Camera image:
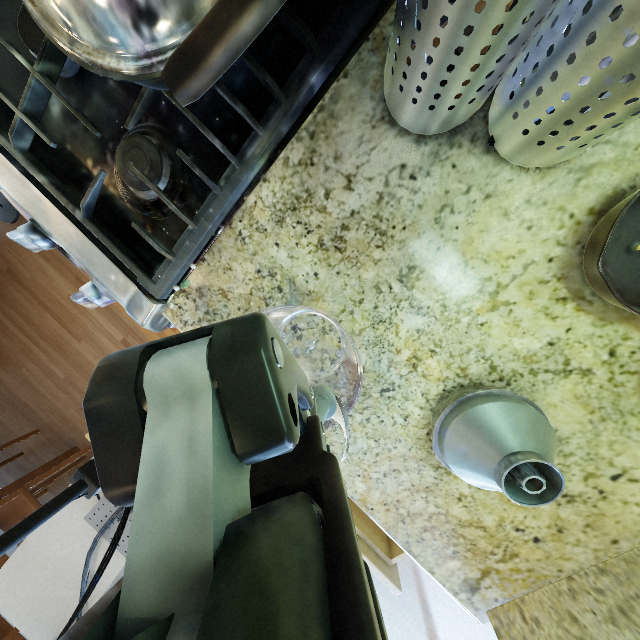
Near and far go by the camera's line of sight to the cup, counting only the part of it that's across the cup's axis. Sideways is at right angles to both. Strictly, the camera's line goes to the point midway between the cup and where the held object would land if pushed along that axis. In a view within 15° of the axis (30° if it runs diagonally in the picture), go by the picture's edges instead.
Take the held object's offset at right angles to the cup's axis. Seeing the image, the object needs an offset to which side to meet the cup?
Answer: The left
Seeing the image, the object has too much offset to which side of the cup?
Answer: The right
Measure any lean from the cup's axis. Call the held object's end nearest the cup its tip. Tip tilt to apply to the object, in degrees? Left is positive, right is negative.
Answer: +6°
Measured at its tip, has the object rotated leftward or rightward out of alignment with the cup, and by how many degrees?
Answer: Rightward, 6°
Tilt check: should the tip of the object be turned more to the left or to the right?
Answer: left
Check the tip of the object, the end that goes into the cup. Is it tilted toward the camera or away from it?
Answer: Away from it
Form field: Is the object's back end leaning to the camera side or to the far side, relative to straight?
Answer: The back end leans 5° to the camera side.
